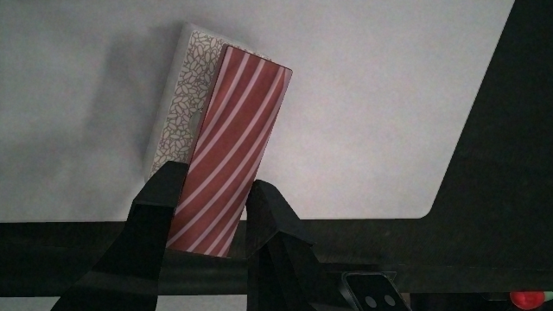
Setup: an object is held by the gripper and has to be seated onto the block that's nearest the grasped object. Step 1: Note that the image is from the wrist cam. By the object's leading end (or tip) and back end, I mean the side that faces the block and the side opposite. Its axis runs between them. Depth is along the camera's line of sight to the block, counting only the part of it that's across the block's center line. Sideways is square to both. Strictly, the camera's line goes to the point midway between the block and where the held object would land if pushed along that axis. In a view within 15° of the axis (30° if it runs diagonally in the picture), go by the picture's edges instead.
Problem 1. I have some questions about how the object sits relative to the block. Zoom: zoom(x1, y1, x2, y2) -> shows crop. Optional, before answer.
zoom(90, 0, 380, 290)
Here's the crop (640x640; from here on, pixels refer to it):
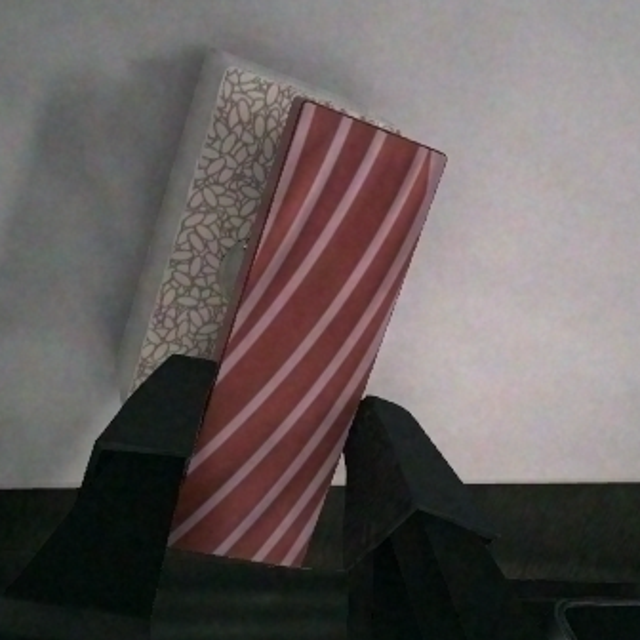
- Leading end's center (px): x=293, y=335
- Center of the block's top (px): x=260, y=276
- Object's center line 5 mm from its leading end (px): x=298, y=344
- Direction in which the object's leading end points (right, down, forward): [-0.27, -0.31, 0.91]
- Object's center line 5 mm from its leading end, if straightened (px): x=300, y=348
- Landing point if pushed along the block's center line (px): x=264, y=284

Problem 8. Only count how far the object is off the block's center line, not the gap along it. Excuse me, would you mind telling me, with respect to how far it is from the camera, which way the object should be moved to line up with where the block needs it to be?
Nearer the camera

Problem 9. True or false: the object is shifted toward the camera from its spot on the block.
False

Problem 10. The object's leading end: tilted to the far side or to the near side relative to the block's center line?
Far side

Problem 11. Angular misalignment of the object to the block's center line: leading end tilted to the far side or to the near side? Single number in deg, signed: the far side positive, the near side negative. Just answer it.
+9
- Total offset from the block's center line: 2 mm
